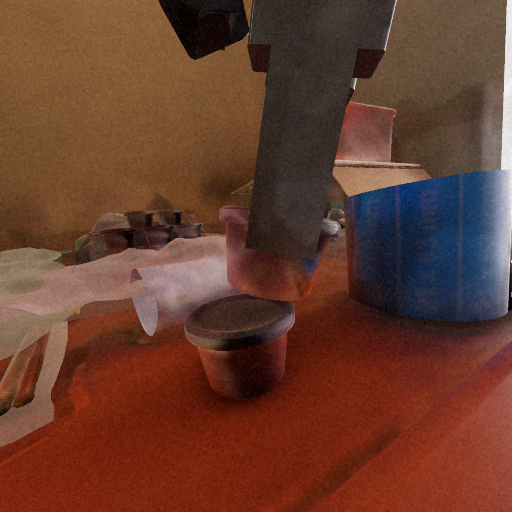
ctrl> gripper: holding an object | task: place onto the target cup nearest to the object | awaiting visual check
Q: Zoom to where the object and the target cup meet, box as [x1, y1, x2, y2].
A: [110, 110, 420, 420]
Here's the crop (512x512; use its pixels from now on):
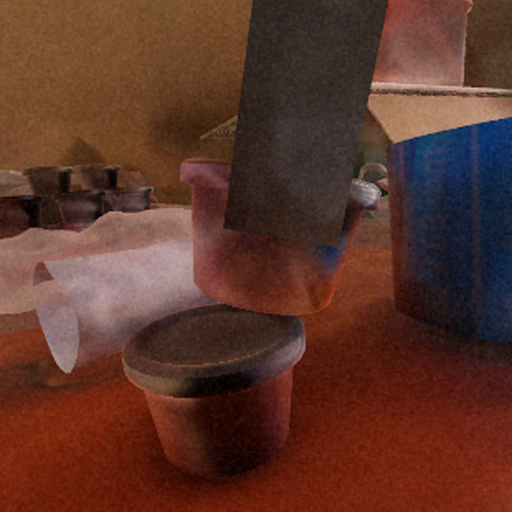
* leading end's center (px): (260, 291)
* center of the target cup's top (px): (214, 328)
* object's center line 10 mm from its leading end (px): (267, 247)
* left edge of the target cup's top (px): (124, 338)
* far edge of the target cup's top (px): (216, 302)
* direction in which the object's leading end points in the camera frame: [-0.15, 0.98, 0.14]
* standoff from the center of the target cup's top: 8.1 mm
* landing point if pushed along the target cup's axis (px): (264, 326)
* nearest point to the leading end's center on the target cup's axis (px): (210, 294)

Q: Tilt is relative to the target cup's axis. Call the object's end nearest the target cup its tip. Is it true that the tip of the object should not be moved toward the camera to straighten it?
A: No

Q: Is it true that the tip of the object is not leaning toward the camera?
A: Yes

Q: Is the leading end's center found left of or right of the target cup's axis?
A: right

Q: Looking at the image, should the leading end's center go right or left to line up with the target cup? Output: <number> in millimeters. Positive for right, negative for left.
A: -11.3

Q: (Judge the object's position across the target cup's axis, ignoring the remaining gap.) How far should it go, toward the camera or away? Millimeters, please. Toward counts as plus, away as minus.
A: -2.5 mm

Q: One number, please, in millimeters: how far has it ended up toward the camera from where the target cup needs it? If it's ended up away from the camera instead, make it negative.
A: +2.5 mm

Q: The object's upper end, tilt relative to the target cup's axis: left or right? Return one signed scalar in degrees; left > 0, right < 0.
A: -14.3

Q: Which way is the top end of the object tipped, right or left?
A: It's tipped right.
